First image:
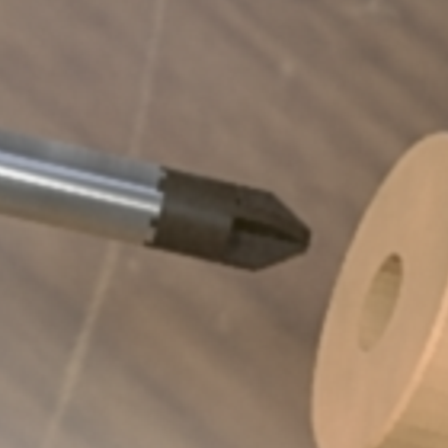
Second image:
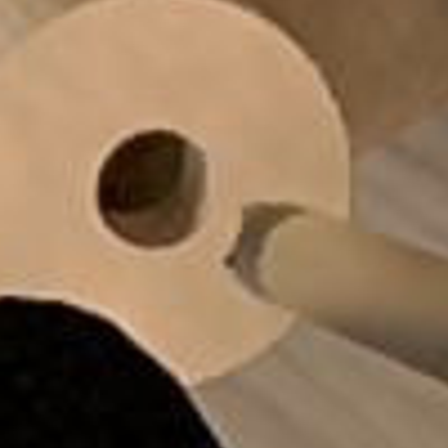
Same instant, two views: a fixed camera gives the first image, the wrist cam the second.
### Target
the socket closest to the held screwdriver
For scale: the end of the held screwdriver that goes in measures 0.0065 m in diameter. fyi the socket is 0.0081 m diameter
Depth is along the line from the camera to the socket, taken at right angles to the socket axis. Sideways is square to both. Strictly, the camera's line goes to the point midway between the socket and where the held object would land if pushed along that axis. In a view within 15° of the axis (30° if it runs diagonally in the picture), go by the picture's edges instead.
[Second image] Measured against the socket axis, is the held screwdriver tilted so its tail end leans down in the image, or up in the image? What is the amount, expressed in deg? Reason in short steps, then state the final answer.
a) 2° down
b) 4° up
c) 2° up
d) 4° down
Leading end at (253, 241)
30 mm back along its center line: (385, 295)
If it were straight, that would be at (341, 337)
The difference has a component of 38.7 px up in the image
At about 16.74 px/mm, that's 38.7 / 16.74 = 2.3 mm
Its tail end leans asin(2.3 / 30) = 4° that way, so its leading end points down in the image
Final answer: b
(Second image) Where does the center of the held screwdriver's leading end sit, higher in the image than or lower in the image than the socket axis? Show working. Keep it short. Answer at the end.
Leading end at (253, 241), socket at (155, 189)
Gap along the axis ≈ 6.0 mm
Pushed straight in, it lands at (238, 224)
Its miss has a component of 39.3 px down in the image
Scale that way ≈ 14.6 px/mm
Offset = 39.3 / 14.6 = 2.7 mm
Final answer: Lower
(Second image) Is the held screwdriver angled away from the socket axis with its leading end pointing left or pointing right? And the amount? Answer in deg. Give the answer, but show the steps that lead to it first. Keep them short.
Leading end at (253, 241)
30 mm back along its center line: (385, 295)
If it were straight, that would be at (341, 337)
The difference has a component of 45.0 px right
At about 16.54 px/mm, that's 45.0 / 16.54 = 2.7 mm
Its tail end leans asin(2.7 / 30) = 5° that way, so its leading end points left
Final answer: Left, 5°
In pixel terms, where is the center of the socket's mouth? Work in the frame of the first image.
(379, 303)
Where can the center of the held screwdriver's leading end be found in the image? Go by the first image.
(307, 242)
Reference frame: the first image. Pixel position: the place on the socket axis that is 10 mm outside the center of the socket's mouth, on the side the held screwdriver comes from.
(268, 268)
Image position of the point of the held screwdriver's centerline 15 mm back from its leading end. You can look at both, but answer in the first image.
(137, 203)
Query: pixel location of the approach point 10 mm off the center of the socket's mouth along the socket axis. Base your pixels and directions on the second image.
(178, 216)
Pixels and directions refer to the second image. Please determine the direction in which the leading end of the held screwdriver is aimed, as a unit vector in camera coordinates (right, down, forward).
[-0.35, 0.05, 0.94]
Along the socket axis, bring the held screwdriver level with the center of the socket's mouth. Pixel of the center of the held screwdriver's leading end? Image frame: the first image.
(371, 262)
